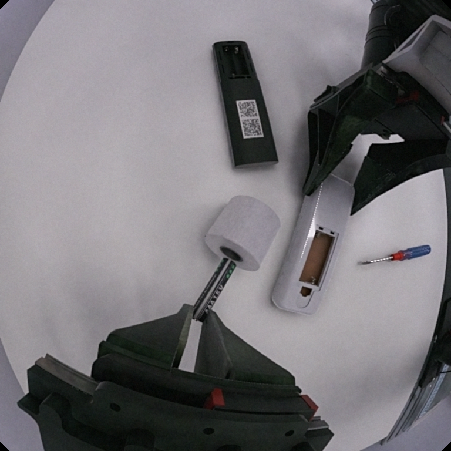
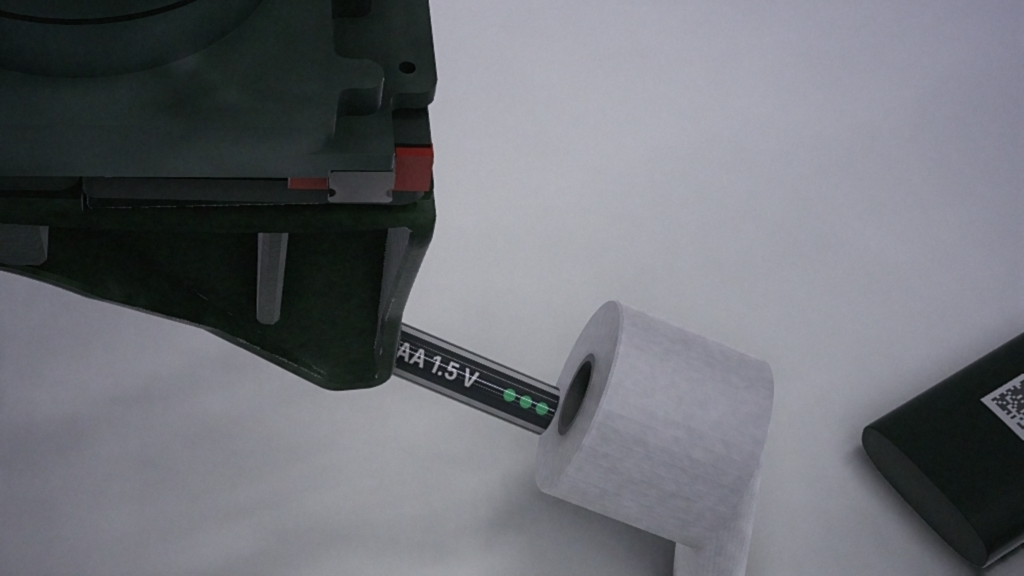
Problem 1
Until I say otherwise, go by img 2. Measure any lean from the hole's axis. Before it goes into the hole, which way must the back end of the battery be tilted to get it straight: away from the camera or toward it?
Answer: The back end must be tilted 3° away from the camera.
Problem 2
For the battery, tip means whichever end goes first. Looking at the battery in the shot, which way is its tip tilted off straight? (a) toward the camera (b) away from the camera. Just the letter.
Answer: b
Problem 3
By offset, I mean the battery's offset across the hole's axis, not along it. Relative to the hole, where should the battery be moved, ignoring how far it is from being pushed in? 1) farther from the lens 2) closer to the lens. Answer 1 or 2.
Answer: 2
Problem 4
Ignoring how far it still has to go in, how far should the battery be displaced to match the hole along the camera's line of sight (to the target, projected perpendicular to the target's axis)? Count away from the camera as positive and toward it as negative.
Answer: -2.3 mm
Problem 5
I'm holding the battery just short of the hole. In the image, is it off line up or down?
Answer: down
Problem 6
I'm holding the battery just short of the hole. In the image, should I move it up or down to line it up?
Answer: up
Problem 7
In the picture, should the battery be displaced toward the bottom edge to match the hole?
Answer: No
